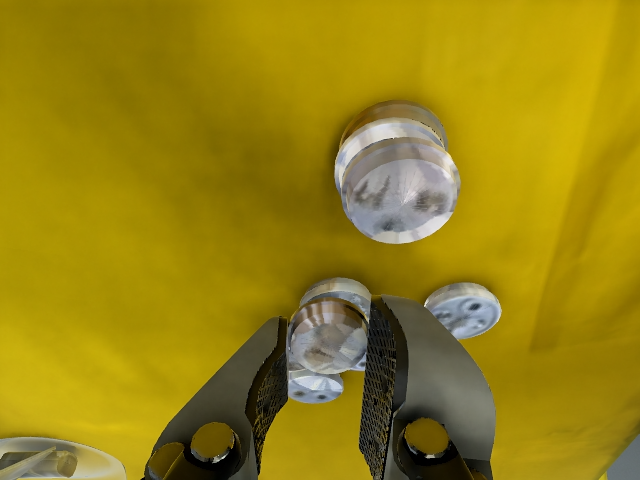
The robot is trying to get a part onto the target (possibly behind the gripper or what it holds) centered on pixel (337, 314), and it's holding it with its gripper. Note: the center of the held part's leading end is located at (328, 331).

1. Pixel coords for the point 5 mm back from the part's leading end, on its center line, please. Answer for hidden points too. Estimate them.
(329, 341)
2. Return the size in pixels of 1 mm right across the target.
3.0
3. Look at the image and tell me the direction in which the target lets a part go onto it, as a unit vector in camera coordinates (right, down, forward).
[0.00, -0.69, 0.73]
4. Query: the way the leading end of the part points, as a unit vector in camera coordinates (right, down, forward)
[-0.01, -0.41, 0.91]
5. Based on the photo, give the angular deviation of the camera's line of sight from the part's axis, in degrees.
37.0°
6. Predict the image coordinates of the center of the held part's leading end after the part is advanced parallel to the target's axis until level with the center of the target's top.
(328, 309)
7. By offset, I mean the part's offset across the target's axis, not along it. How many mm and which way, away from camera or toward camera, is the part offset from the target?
3.0 mm toward the camera.
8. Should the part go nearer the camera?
No
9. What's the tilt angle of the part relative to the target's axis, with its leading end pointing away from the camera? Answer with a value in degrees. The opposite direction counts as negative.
+19.1
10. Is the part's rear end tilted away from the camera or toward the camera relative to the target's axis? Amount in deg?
toward, 19.1°
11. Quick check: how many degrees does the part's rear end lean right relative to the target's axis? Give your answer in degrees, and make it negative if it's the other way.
+1.3
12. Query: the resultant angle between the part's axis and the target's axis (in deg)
19.1°
